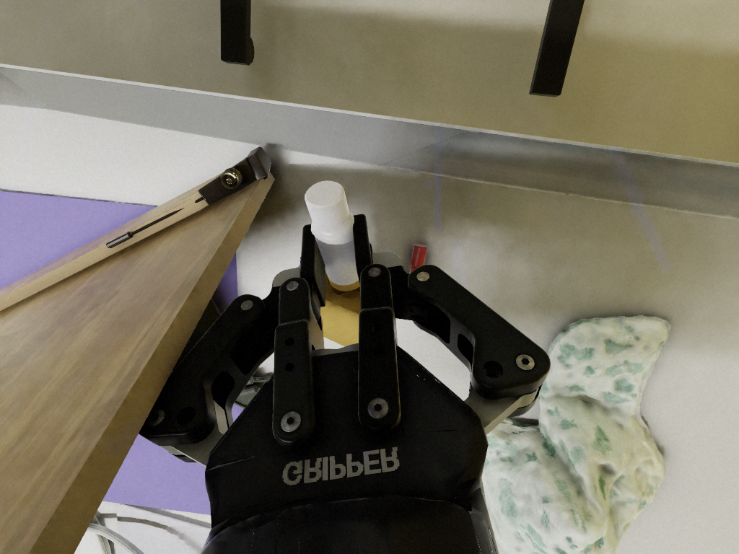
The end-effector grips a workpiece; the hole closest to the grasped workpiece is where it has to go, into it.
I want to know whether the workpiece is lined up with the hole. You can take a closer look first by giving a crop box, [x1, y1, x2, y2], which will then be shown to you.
[250, 150, 450, 350]
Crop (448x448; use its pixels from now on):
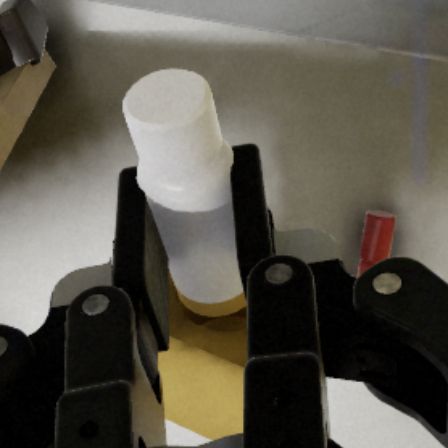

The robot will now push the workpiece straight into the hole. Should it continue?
Not yet. Tilt the workpiece's tail end 8° right and 2° farther from the camera, pivoting on its leading end. Then guide it straight in.
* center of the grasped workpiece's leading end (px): (220, 285)
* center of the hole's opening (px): (227, 288)
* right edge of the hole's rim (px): (279, 285)
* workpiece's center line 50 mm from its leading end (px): (179, 144)
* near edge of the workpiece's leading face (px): (222, 319)
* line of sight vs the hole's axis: 38°
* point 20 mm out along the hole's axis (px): (224, 236)
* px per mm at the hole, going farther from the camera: 3.1
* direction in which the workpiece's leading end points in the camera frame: [0.12, 0.58, 0.80]
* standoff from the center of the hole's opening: 1.7 mm
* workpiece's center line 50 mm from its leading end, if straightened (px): (211, 134)
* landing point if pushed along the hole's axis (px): (220, 289)
